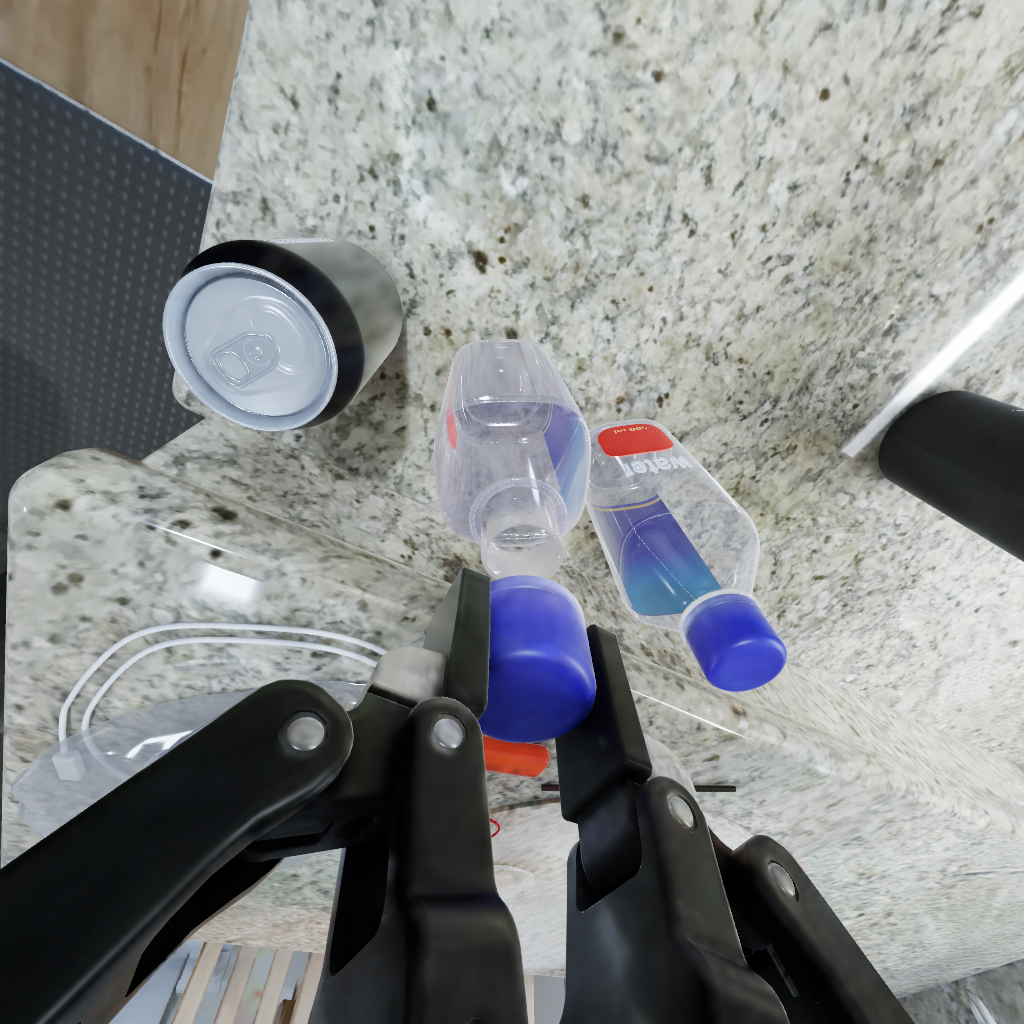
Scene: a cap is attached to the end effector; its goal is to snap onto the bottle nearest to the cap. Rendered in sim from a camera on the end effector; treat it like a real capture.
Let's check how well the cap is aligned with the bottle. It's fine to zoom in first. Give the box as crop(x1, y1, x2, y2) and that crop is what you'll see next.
crop(360, 440, 680, 760)
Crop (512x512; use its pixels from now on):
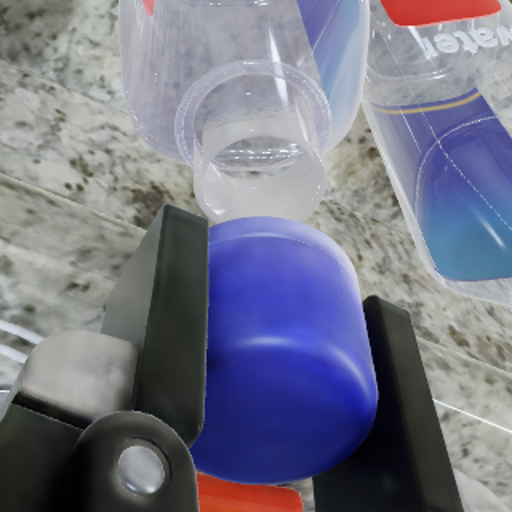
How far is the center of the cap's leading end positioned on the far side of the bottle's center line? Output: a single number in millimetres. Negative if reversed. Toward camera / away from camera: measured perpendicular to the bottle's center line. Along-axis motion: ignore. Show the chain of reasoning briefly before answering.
Leading end at (259, 294), bottle at (260, 184)
Gap along the axis ≈ 27.3 mm
Pushed straight on, it lands at (248, 187)
Its miss has a component of 1.7 px further from the camera
Scale that way ≈ 4.23 px/mm
Offset = 1.7 / 4.23 = 0.4 mm
So: 0.4
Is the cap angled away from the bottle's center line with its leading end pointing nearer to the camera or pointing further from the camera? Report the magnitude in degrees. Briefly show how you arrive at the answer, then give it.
If it were straight, the cap would be seen about 46° from end-on
It's seen about 43° from end-on
Its tail end leans 46 - 43 = 3° nearer to the camera, so its leading end points further from the camera
So: Further, 3°
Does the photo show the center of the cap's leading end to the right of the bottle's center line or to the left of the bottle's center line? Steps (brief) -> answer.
Leading end at (259, 294), bottle at (260, 184)
Gap along the axis ≈ 27.3 mm
Pushed straight on, it lands at (248, 187)
Its miss has a component of 12.0 px to the left
Scale that way ≈ 5.31 px/mm
Offset = 12.0 / 5.31 = 2.3 mm
So: Left
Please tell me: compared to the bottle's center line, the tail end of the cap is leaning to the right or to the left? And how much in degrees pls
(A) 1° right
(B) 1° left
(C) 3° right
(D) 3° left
D
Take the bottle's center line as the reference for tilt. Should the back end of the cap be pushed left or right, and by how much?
Right, 3°
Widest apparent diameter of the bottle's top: 135 px
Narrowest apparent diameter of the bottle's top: 107 px
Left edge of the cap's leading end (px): (162, 301)
